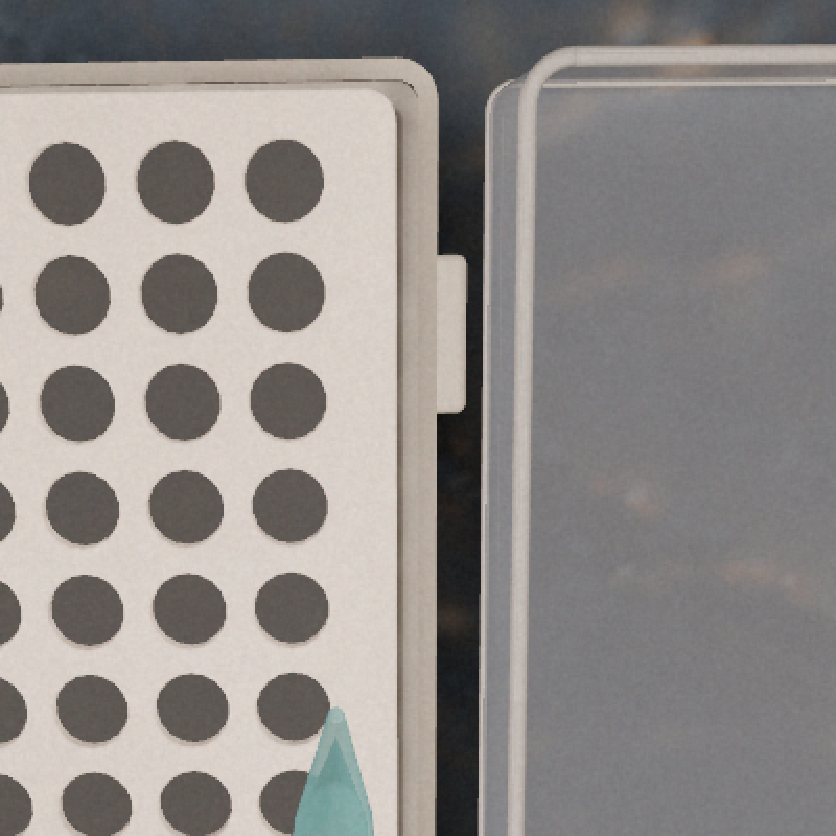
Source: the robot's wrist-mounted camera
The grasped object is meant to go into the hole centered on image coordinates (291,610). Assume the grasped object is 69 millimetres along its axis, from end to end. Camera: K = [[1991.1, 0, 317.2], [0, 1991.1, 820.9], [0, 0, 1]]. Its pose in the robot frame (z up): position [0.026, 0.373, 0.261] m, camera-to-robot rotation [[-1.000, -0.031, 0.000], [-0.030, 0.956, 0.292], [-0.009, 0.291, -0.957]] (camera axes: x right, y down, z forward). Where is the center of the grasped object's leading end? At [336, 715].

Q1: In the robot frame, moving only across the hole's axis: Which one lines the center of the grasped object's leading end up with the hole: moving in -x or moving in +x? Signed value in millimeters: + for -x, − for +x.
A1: -4.8
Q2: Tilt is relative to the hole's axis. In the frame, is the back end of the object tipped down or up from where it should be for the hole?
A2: down
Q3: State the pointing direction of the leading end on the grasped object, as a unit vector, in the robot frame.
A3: [0.00, -0.03, -1.00]
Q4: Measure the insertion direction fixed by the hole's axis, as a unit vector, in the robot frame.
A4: [0.00, 0.00, -1.00]
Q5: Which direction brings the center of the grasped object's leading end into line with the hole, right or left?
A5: Left
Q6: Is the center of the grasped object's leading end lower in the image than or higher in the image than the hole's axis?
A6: Lower
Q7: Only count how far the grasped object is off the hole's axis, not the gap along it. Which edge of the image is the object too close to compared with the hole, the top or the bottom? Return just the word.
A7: bottom
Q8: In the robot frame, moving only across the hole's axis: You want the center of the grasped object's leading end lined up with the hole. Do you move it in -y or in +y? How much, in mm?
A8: -y, 6.1 mm
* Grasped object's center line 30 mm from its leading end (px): [334, 816]
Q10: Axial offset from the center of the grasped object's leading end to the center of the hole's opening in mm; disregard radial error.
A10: Can't tell exactly from nearly end-on: probably 14 to 36 mm. A side view would settle it.
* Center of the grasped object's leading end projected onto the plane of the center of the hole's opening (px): [336, 669]
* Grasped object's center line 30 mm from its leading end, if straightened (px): [336, 805]
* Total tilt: 1.8°
